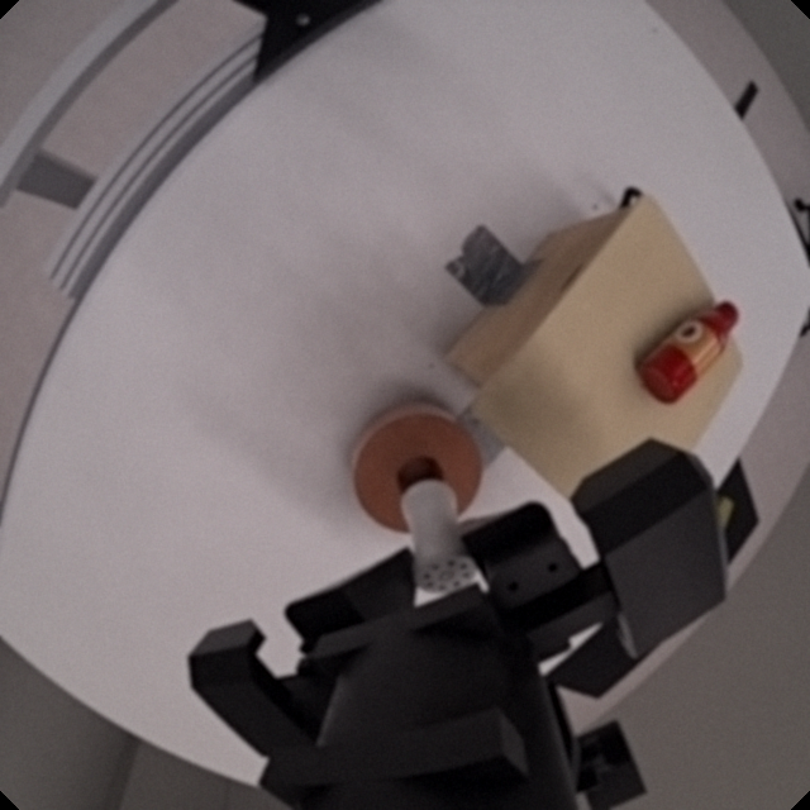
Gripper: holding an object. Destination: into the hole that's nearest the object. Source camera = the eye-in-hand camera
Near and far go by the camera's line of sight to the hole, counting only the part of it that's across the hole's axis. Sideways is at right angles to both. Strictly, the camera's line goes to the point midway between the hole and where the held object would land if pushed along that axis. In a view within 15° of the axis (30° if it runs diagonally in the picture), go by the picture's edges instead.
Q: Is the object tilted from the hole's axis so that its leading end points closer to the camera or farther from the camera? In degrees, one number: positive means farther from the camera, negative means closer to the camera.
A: -12

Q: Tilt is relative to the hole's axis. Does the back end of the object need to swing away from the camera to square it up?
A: No

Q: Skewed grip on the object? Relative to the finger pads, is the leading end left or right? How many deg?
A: 0°

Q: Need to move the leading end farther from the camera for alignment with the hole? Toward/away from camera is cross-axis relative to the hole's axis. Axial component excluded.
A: yes

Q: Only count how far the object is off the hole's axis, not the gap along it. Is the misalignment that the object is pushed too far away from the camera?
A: No

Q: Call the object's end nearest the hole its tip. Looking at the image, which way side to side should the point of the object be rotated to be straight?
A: Left

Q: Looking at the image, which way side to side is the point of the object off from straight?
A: Right
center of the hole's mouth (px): (420,478)
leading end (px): (428,500)
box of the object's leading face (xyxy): [401, 479, 454, 519]
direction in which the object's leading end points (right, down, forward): [-0.11, -0.45, 0.89]
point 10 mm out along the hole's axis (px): (423,484)
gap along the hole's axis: 35.3 mm
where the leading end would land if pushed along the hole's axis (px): (416,476)
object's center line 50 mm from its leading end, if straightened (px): (450,548)
